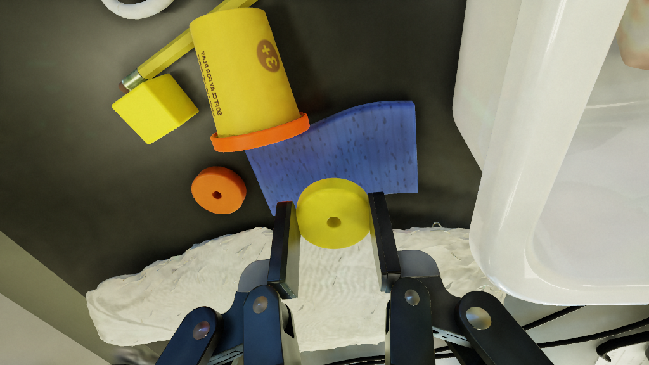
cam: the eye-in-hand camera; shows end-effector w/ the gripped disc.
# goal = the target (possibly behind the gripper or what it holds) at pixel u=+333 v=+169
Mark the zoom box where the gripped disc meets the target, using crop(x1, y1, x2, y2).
crop(190, 0, 490, 300)
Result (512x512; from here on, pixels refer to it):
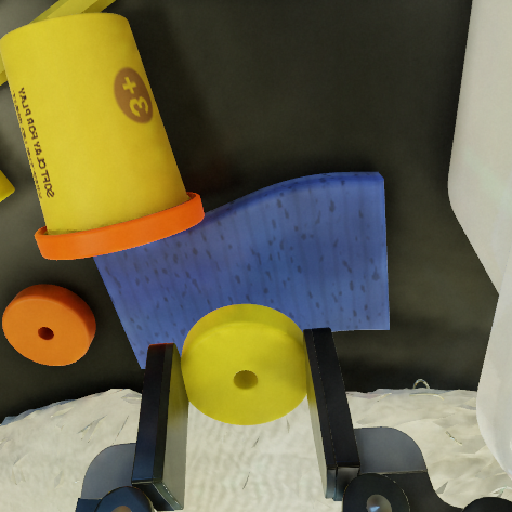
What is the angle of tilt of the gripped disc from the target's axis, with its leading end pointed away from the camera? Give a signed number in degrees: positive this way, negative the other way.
1
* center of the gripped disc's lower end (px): x=245, y=355
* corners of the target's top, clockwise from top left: x=78, y=244, x=382, y=166, x=397, y=330, x=145, y=378
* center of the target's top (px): x=245, y=289
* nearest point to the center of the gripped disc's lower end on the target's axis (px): x=244, y=367
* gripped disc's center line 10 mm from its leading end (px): x=245, y=378
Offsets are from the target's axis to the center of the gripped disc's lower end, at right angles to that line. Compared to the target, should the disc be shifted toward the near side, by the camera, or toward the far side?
Toward the far side, 4.6 mm.
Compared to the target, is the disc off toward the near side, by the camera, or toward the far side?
Toward the near side, 4.6 mm.
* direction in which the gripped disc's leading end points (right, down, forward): [0.02, -0.54, 0.84]
